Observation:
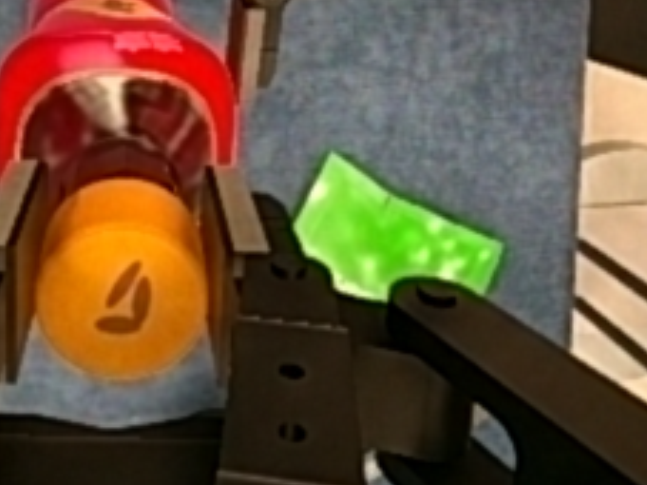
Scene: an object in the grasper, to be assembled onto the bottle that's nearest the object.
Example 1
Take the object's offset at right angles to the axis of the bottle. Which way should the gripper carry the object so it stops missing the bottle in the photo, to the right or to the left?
It should carry it to the right.
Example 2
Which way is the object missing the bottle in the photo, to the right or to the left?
It's missing it to the left.
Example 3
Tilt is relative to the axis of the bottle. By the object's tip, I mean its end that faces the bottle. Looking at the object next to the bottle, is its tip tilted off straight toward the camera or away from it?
Its tip is tilted off toward the camera.
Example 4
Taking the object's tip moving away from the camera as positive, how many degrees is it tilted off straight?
-3.4°
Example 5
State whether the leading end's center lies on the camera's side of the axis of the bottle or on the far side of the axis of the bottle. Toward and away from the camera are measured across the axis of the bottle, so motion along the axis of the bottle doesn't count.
far side
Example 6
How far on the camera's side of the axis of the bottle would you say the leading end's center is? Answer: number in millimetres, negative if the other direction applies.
-2.5
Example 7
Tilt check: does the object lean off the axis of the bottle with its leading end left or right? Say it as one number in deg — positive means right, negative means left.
4.1
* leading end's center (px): [122, 252]
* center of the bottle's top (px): [125, 230]
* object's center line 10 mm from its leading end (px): [122, 280]
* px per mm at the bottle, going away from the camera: 4.9
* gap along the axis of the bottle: 4.6 mm
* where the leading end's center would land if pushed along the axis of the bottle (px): [121, 242]
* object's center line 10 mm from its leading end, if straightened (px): [125, 277]
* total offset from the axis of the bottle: 2.7 mm
